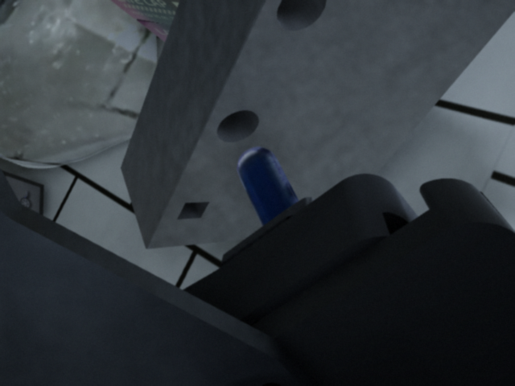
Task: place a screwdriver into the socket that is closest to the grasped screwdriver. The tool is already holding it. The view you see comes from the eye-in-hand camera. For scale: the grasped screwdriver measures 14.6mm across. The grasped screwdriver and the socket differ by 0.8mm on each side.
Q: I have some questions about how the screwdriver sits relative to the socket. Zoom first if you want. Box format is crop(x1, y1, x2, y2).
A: crop(170, 70, 330, 230)
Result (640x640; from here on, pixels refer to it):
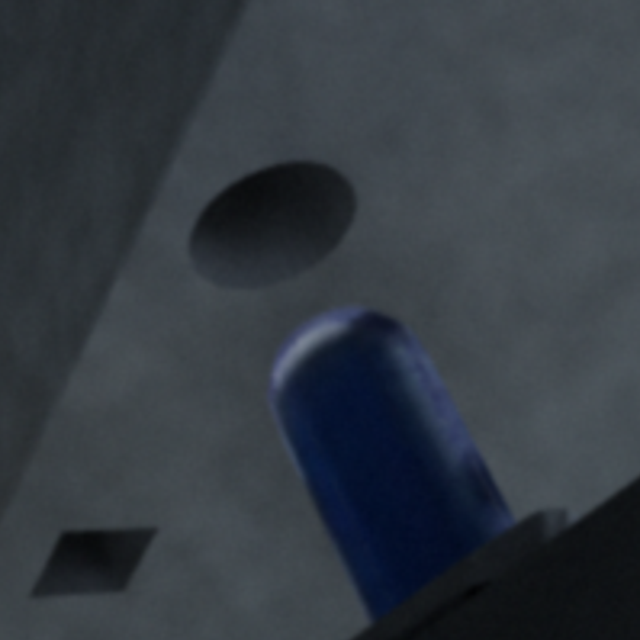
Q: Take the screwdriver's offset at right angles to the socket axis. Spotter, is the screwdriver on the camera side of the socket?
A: No
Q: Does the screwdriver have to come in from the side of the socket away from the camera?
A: Yes
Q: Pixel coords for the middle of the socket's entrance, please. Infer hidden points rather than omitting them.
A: (273, 227)
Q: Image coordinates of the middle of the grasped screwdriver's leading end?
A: (327, 339)
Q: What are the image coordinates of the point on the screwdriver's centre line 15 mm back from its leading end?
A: (390, 467)
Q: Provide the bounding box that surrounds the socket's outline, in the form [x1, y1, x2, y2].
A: [188, 161, 356, 290]
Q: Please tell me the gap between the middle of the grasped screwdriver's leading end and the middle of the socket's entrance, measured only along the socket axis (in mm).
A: 12.3
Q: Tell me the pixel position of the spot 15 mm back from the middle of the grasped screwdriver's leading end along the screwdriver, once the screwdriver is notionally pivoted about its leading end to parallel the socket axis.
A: (391, 469)
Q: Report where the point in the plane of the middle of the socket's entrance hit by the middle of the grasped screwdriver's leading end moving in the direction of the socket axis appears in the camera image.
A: (278, 241)
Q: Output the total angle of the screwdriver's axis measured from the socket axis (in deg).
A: 1
